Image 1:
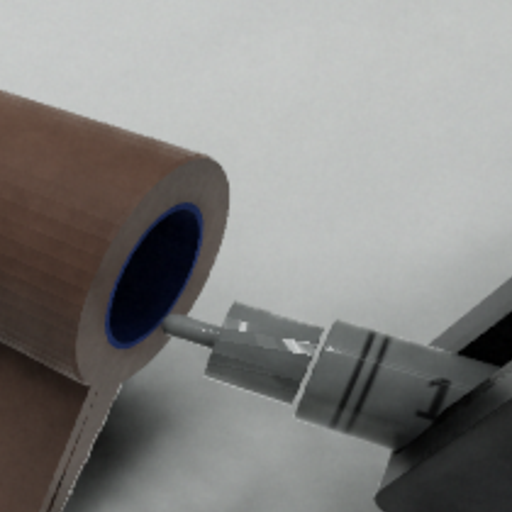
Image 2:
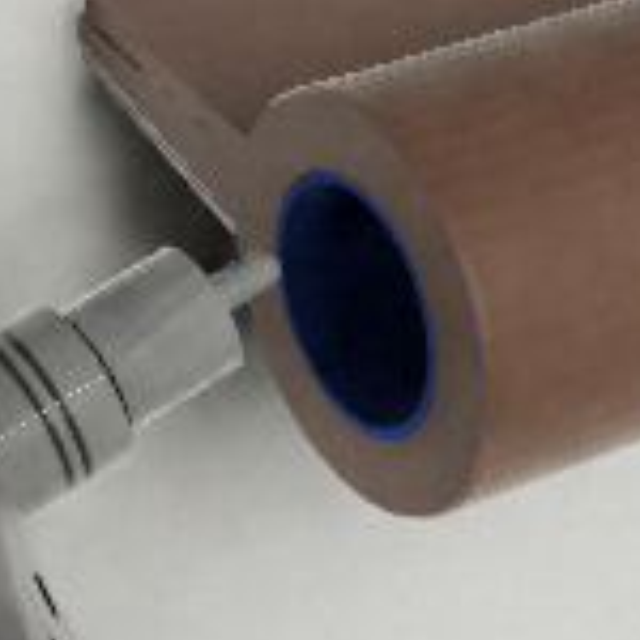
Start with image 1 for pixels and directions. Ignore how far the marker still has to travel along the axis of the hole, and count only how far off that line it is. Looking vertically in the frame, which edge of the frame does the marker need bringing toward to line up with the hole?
The top edge
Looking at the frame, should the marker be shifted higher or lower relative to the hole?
Higher
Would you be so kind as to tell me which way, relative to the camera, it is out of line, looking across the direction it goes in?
Toward the camera
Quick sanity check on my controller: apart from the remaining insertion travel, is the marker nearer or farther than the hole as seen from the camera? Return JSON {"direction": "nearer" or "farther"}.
{"direction": "nearer"}
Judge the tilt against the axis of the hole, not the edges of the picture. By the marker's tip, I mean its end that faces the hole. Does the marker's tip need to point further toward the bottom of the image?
No
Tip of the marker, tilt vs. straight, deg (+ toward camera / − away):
14°
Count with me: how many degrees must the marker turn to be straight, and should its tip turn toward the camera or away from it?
14 degrees, away from the camera.
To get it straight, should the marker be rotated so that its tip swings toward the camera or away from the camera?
Away from the camera
